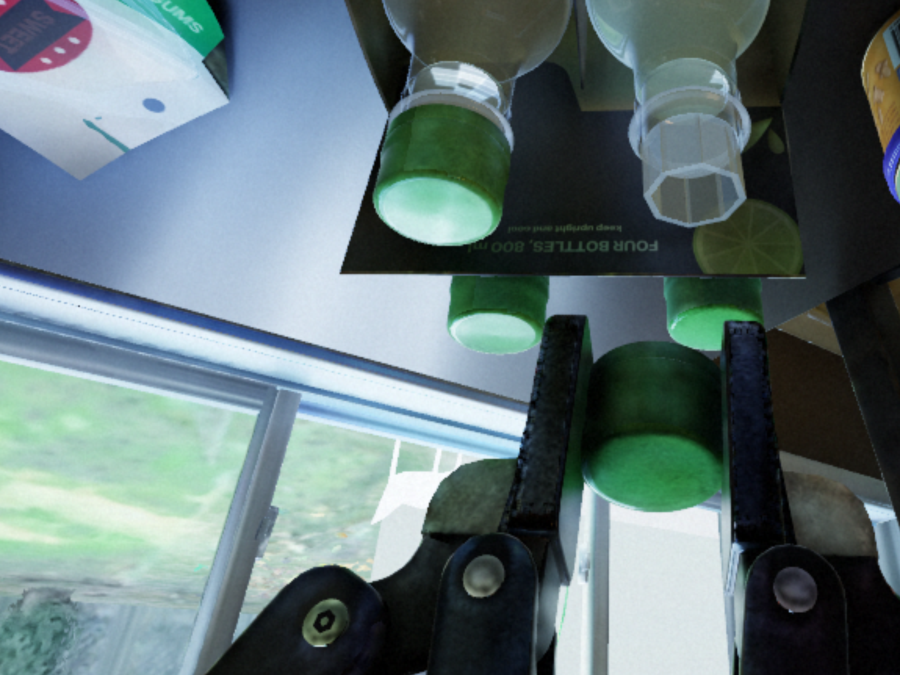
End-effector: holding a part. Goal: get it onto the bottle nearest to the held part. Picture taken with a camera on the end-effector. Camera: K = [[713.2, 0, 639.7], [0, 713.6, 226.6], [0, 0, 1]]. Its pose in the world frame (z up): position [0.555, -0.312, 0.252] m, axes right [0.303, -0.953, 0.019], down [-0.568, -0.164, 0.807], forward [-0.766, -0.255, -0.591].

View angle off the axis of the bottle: 52 degrees
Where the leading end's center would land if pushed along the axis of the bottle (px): [650, 227]
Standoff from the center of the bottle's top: 36.7 mm
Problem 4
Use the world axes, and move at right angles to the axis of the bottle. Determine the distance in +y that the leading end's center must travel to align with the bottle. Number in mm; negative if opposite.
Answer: -5.3
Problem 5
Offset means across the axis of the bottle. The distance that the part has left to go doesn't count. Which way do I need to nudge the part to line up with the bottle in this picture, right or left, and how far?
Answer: Right, 9.5 mm
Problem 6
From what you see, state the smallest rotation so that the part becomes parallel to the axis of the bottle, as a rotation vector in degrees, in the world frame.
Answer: [9, -14, 0]
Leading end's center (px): [656, 389]
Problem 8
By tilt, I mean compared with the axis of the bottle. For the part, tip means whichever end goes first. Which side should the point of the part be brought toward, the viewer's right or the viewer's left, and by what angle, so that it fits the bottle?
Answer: The viewer's left, 3°
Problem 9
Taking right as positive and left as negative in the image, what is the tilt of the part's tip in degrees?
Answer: 3°
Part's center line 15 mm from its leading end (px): [652, 460]
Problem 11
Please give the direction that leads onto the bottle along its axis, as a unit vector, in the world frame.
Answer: [0.00, 0.00, -1.00]
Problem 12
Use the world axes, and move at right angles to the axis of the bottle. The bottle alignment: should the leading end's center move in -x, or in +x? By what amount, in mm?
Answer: +x, 12.3 mm
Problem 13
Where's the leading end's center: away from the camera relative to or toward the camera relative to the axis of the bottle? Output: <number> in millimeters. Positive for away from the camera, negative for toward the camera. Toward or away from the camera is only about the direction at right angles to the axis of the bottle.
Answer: 9.5
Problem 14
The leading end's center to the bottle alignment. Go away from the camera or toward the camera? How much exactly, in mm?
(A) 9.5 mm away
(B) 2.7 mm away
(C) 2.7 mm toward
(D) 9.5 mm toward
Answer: D
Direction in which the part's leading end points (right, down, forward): [0.06, -0.60, 0.80]
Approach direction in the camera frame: [-0.02, -0.81, 0.59]
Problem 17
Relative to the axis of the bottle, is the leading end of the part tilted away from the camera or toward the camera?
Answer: Away
